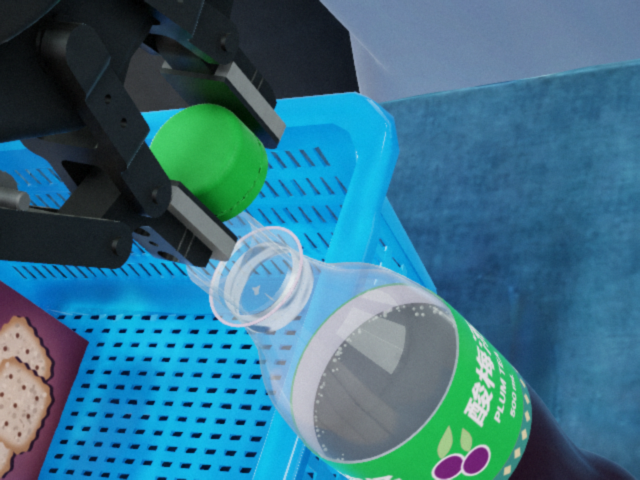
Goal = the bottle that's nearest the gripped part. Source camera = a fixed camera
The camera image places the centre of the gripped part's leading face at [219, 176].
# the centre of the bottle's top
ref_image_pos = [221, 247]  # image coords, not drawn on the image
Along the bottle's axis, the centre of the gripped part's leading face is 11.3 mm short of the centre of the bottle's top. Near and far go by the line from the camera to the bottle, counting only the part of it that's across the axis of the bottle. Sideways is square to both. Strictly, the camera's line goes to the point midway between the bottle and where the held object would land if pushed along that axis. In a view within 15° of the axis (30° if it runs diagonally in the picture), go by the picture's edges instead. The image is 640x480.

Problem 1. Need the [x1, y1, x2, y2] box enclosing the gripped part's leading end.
[172, 129, 268, 225]
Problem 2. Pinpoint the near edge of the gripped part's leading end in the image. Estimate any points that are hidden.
[251, 203]
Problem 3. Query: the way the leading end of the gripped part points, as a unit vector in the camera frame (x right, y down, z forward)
[0.42, 0.44, 0.79]
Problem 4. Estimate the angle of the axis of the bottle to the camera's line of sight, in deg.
50.1°
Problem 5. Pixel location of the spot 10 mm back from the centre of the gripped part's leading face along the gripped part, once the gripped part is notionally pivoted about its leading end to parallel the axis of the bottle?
[198, 158]
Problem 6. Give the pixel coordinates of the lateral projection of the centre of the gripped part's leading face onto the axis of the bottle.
[196, 228]
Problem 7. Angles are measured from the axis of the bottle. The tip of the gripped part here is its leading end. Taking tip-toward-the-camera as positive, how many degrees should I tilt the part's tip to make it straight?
10.6 degrees
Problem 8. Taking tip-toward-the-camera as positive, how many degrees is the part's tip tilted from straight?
-10.6 degrees
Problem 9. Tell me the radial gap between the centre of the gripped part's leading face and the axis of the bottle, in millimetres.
17 mm
